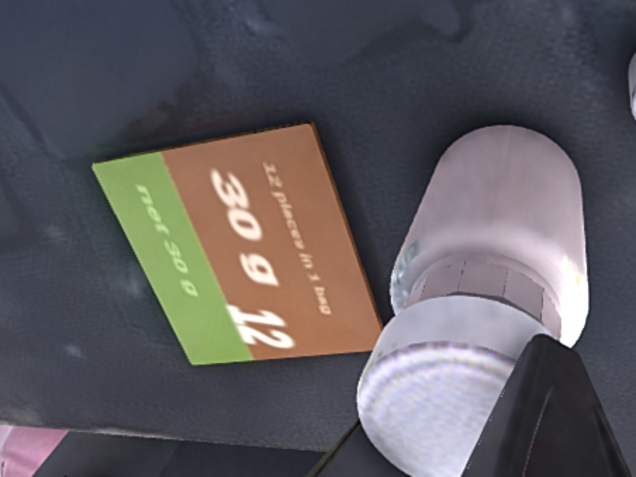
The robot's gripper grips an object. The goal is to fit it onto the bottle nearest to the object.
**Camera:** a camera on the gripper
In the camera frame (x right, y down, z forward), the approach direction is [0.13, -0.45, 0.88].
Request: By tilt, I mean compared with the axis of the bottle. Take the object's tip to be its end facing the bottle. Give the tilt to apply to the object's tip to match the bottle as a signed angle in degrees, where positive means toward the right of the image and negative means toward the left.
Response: -2.3°
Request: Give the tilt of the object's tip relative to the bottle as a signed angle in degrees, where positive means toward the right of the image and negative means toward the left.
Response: +2.3°
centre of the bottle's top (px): (476, 359)
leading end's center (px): (474, 370)
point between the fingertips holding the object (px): (459, 386)
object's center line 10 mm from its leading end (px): (464, 411)
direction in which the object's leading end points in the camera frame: [0.18, -0.46, 0.87]
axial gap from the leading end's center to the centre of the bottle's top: 3 mm
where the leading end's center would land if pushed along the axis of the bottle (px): (476, 358)
